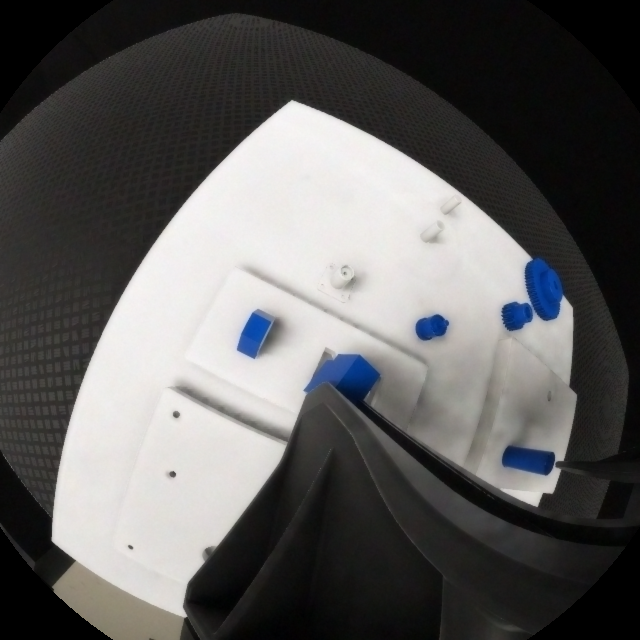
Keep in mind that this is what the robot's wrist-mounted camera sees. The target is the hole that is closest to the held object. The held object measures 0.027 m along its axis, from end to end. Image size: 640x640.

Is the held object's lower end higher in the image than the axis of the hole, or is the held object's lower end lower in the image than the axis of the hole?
Lower

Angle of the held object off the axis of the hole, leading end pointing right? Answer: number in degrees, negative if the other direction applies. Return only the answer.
-8.9

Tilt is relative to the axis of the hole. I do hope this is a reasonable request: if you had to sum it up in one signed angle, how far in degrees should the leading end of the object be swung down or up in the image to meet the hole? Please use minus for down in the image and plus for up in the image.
-4.8°

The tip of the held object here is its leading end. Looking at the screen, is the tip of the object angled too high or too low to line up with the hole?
Too high

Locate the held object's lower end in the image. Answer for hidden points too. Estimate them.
x=322, y=380

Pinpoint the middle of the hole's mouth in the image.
x=327, y=369

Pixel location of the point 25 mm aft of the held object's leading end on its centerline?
x=351, y=388

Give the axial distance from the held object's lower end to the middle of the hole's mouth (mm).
9.3 mm

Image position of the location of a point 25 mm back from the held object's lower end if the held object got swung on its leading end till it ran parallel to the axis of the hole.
x=340, y=382

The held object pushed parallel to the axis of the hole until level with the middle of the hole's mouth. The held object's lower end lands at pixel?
x=317, y=380

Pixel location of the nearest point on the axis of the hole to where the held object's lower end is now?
x=333, y=369
